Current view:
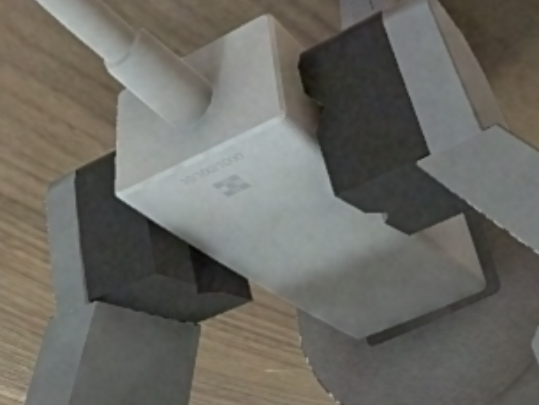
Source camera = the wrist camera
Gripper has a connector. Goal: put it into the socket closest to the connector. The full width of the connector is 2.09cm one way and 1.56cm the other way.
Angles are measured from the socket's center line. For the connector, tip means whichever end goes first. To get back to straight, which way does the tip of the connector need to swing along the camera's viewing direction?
Toward the camera
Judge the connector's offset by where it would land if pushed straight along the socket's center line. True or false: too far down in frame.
True
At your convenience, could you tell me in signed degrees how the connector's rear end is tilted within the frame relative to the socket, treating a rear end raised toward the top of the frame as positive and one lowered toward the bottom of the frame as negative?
+3°
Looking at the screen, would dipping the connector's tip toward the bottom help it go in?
No
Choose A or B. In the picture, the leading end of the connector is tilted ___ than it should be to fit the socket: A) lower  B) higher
A
